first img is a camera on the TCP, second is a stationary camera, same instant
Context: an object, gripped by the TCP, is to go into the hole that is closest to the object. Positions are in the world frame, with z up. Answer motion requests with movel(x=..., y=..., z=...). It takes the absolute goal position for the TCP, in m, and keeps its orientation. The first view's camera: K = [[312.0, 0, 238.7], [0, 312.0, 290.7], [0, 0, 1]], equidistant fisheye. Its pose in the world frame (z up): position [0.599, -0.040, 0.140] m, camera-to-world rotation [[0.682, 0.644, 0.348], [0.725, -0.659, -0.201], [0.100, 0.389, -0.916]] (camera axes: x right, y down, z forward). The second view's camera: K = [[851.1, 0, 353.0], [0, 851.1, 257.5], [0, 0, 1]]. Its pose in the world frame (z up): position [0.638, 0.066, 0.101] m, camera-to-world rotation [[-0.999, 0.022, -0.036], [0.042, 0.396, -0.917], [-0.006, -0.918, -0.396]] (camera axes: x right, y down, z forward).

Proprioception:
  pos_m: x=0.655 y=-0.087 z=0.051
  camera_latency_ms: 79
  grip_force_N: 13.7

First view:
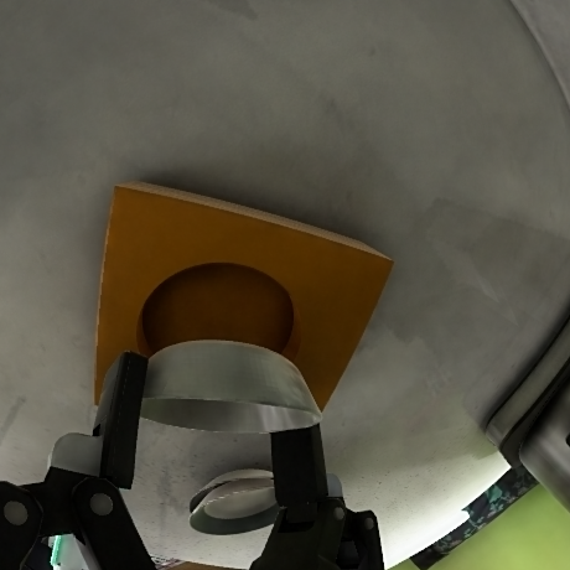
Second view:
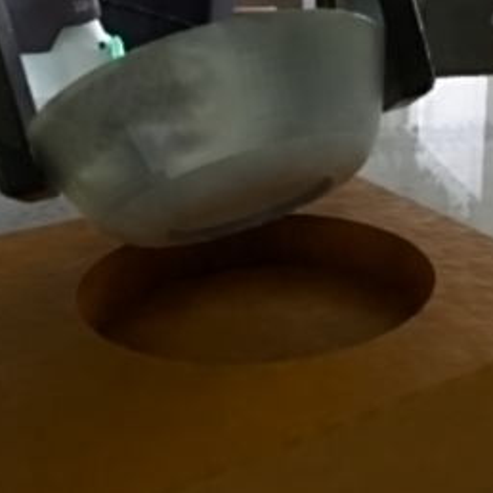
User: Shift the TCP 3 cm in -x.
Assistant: movel(x=0.625, y=-0.087, z=0.051)
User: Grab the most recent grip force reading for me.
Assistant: 13.7 N
